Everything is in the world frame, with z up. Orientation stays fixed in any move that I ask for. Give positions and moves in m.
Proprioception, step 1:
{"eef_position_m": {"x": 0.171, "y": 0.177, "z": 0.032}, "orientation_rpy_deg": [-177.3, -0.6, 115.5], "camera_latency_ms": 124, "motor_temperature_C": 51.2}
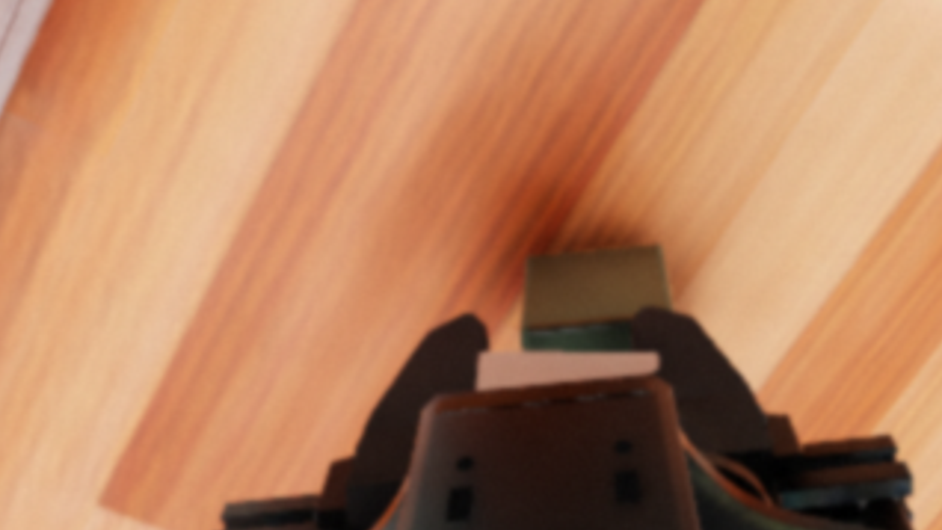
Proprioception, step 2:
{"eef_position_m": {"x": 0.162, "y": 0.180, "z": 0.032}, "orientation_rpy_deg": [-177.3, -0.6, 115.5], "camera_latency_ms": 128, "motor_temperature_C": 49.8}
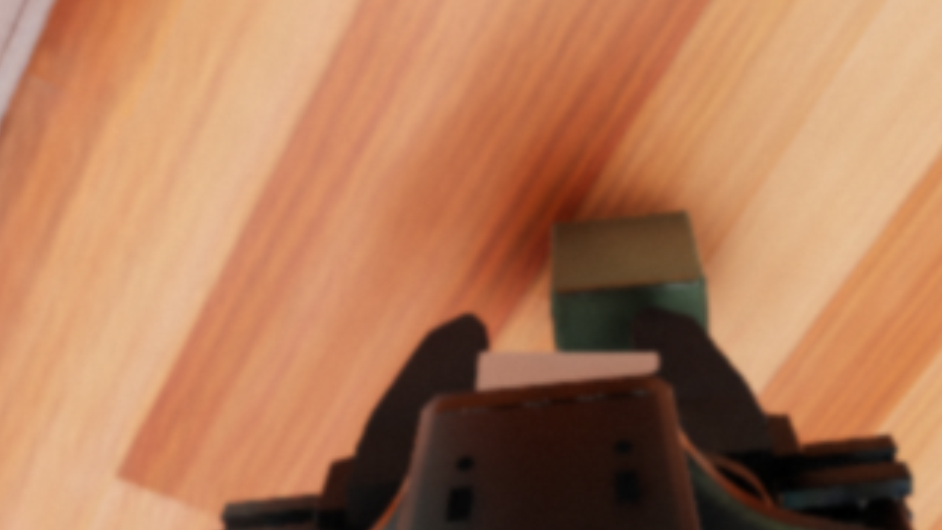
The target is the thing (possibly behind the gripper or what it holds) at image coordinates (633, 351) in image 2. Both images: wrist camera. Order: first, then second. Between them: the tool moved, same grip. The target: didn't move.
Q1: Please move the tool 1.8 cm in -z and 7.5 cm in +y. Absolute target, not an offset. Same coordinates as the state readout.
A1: {"x": 0.162, "y": 0.255, "z": 0.014}

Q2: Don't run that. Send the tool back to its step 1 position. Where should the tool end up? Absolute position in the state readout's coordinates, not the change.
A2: {"x": 0.171, "y": 0.177, "z": 0.032}

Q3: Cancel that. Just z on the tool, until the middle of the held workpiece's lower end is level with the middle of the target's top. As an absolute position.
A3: {"x": 0.162, "y": 0.180, "z": 0.012}
